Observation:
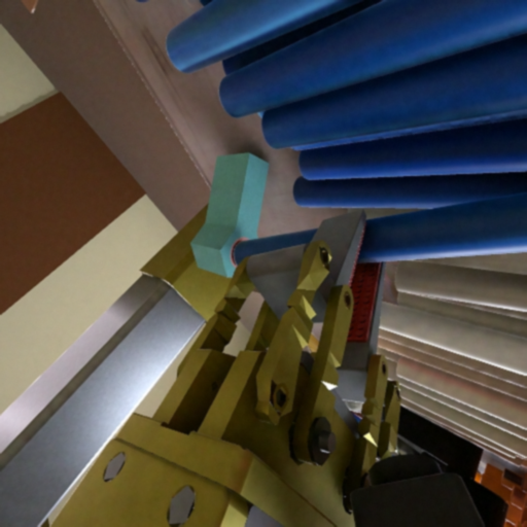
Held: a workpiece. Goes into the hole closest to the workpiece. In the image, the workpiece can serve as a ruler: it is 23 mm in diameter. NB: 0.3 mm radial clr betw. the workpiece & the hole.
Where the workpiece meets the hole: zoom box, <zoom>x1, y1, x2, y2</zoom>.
<zoom>180, 200, 290, 310</zoom>
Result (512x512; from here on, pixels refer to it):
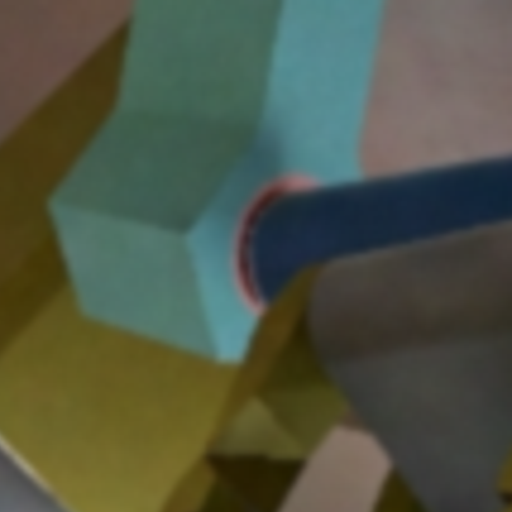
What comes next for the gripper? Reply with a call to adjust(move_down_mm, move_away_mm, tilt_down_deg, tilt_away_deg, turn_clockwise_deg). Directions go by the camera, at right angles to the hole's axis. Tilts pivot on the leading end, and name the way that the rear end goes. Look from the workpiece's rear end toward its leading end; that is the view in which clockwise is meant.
adjust(-1.7, 7.3, 13, 3, 0)
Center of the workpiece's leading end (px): (297, 260)
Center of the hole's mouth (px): (290, 249)
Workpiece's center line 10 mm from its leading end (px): (338, 255)
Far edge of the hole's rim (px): (336, 259)
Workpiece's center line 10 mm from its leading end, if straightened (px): (338, 270)
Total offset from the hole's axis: 7.5 mm
